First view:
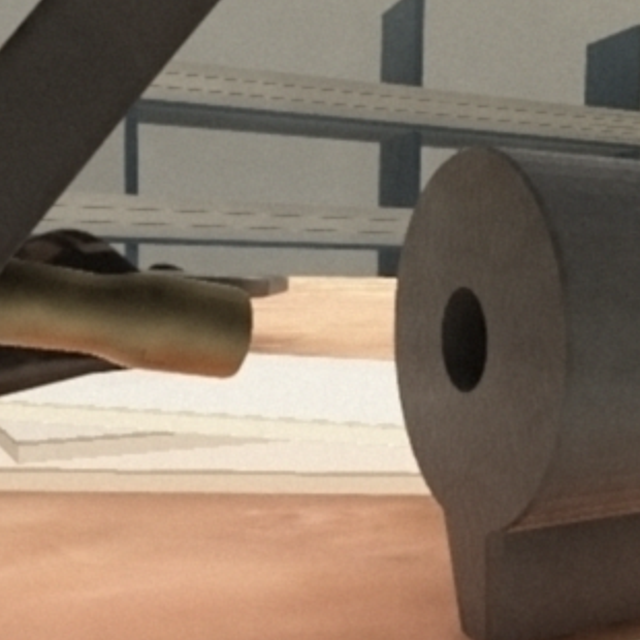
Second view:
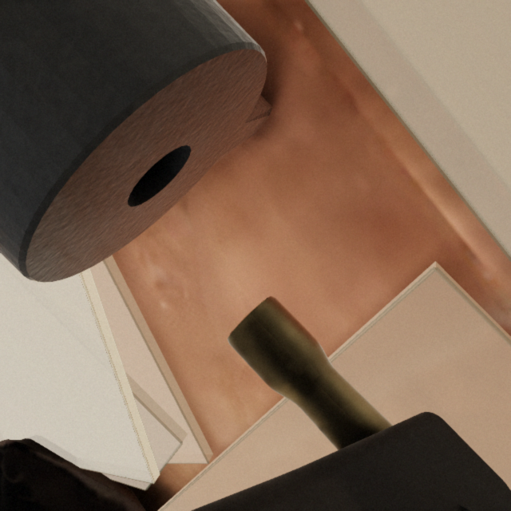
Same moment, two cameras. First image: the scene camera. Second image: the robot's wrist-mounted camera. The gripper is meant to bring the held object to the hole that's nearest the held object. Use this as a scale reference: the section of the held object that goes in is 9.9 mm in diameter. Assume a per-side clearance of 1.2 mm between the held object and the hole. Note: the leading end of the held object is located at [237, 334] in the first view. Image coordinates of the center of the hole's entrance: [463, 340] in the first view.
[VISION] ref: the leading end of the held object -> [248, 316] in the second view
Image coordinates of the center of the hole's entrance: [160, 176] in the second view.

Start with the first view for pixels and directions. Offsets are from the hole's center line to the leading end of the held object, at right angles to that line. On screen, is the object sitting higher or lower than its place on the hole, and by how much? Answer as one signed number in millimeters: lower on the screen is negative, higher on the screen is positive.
+1.3 mm
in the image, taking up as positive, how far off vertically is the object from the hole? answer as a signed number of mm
+1.3 mm
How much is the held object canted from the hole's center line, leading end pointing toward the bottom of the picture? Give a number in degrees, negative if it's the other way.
9
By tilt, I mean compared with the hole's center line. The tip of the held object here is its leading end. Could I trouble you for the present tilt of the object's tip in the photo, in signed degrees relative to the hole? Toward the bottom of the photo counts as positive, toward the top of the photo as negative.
+9°
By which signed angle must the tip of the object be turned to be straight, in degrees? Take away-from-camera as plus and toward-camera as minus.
-9°
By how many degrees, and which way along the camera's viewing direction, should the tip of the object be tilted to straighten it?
9° toward the camera
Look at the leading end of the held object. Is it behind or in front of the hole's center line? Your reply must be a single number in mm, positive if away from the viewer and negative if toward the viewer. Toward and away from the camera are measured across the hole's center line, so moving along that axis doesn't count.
6.0
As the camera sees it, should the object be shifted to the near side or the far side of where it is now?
the near side
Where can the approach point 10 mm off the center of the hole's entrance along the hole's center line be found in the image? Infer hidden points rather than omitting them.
[381, 342]
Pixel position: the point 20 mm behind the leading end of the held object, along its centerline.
[28, 304]
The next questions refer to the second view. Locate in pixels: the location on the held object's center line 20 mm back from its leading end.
[344, 416]
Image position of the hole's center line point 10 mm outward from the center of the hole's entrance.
[208, 225]
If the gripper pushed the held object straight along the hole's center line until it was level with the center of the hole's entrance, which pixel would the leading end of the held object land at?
[138, 205]
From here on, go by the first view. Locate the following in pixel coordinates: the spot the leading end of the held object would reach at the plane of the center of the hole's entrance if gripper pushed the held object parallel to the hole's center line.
[441, 329]
